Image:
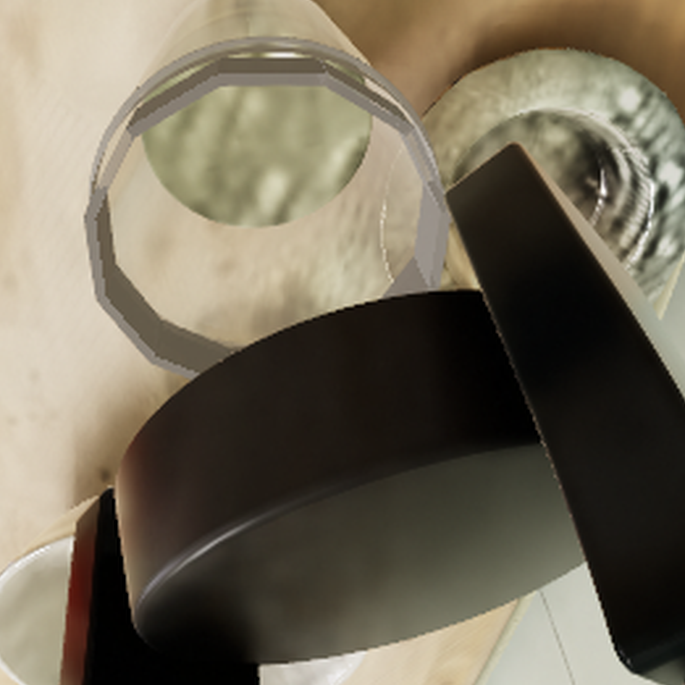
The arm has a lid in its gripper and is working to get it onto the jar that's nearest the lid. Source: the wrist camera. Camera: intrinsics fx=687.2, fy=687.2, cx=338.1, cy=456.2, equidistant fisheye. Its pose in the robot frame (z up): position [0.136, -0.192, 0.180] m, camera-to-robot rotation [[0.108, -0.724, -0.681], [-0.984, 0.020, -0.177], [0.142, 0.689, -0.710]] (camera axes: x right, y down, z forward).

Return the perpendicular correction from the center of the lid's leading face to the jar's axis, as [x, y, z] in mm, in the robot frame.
[9.9, 9.2, 0.0]
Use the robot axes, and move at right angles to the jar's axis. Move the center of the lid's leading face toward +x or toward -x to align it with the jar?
+x
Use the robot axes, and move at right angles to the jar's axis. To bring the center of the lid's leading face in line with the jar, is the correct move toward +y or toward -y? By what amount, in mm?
9 mm +y
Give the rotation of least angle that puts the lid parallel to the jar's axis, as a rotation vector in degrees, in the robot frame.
[-9, 16, 0]
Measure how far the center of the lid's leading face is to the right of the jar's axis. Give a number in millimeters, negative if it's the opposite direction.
6
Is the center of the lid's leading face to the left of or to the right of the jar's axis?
right
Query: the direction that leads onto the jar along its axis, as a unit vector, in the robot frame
[0.00, 0.00, -1.00]
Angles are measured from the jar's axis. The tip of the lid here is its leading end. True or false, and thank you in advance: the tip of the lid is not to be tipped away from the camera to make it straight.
False
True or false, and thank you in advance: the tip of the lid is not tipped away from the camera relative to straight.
True
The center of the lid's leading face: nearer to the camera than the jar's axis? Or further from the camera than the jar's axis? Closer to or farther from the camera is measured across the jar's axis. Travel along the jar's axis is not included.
further
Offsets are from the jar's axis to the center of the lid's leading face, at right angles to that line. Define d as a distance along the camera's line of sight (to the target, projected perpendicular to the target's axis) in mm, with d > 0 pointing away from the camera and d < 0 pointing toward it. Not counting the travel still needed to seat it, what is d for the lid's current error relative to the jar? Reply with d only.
12
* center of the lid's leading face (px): [374, 466]
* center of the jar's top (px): [269, 251]
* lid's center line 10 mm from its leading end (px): [404, 559]
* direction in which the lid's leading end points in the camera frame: [-0.25, -0.85, 0.46]
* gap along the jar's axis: 26 mm
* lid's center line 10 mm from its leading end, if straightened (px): [394, 545]
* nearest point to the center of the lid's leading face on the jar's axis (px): [287, 387]
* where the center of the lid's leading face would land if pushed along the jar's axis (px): [337, 322]
